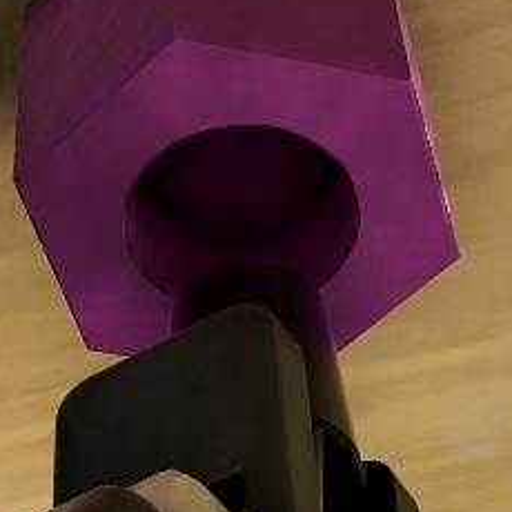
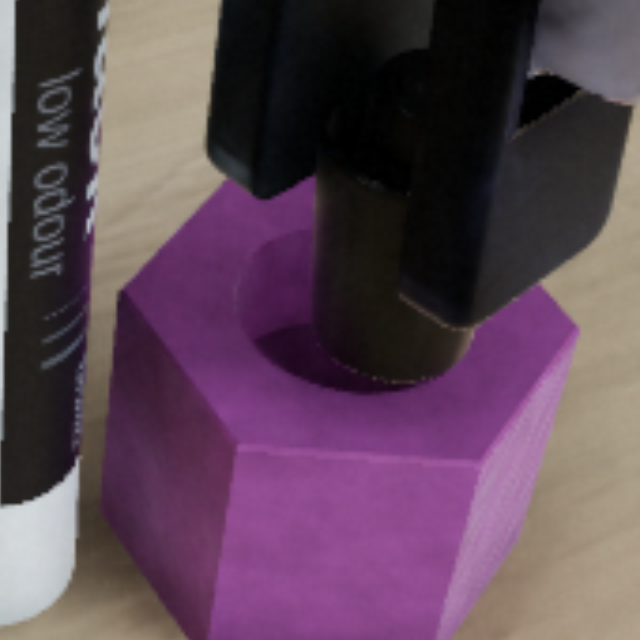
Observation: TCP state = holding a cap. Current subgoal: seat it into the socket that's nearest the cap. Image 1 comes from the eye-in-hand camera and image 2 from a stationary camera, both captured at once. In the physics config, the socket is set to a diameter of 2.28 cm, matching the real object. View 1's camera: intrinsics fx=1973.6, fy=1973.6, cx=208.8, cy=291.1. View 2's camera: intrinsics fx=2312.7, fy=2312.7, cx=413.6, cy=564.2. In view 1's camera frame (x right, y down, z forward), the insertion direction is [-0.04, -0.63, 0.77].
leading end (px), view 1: [249, 319]
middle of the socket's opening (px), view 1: [241, 223]
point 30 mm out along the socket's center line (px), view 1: [259, 438]
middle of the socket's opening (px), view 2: [353, 307]
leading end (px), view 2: [390, 324]
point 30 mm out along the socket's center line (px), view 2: [402, 52]
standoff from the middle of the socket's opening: 5 mm
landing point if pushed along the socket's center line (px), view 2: [381, 364]
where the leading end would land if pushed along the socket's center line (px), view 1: [246, 285]

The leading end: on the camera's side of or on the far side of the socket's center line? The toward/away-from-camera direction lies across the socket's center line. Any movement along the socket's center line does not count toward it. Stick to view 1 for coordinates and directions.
far side

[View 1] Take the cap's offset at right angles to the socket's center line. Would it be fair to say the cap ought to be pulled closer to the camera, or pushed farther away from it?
pulled
